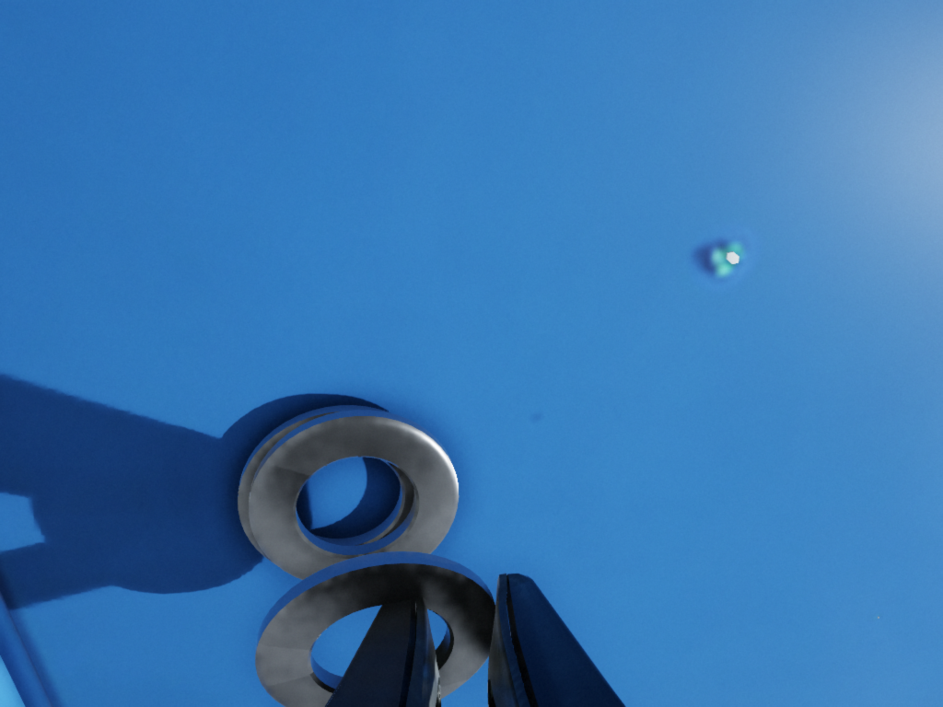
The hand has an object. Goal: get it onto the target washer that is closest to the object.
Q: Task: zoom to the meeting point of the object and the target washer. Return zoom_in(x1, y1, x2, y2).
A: zoom_in(140, 247, 600, 707)
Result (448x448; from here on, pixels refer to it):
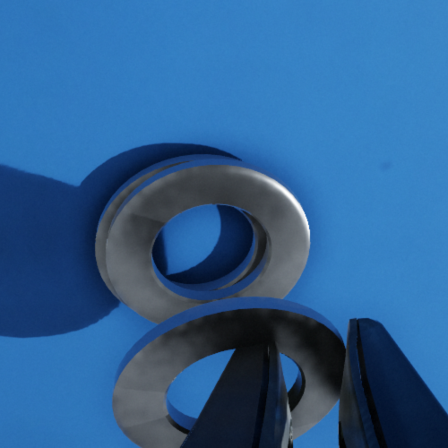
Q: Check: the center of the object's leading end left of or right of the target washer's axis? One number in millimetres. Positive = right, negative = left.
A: 0.6
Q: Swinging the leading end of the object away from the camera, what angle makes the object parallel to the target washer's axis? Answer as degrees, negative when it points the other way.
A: 7
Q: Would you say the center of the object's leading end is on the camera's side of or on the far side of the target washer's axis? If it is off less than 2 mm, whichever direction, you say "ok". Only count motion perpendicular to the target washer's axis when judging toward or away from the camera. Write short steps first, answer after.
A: Leading end at (232, 377), target washer at (211, 255)
Gap along the axis ≈ 18.2 mm
Pushed straight on, it lands at (220, 286)
Its miss has a component of 31.8 px away from the camera
Scale that way ≈ 5.36 px/mm
Offset = 31.8 / 5.36 = 5.9 mm
So: Far side
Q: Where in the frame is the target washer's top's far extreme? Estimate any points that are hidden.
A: (222, 333)
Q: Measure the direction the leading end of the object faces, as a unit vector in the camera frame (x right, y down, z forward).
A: [-0.22, -0.54, 0.81]
